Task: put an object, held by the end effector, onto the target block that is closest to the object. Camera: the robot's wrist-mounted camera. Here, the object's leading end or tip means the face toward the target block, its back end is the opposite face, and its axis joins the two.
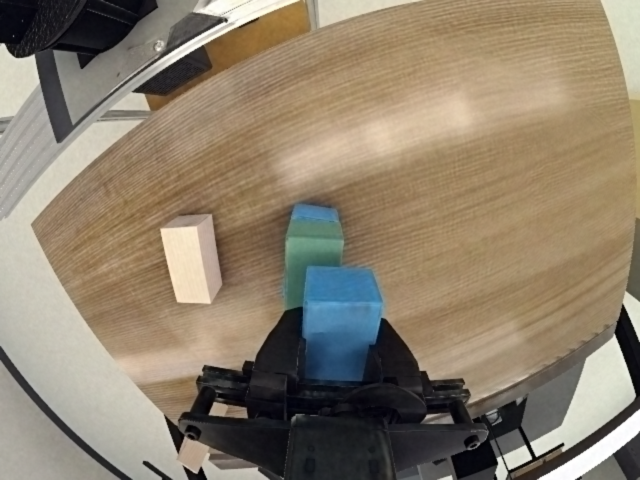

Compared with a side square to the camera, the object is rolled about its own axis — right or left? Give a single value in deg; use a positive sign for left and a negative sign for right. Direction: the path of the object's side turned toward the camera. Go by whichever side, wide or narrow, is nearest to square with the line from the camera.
-6

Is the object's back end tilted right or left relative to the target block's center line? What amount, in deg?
0 degrees

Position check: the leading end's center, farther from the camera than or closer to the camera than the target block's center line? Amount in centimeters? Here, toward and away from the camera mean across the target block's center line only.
0.49 cm farther

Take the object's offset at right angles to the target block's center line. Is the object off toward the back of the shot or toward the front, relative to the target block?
Toward the back

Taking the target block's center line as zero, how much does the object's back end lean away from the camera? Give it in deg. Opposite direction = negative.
0
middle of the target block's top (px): x=311, y=290
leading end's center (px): x=334, y=321
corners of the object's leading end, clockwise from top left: x=307, y=263, x=372, y=268, x=355, y=366, x=302, y=363
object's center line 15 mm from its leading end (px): x=334, y=341
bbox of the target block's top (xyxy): [283, 235, 344, 335]
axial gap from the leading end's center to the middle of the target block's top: 2.15 cm
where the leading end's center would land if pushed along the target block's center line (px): x=333, y=298
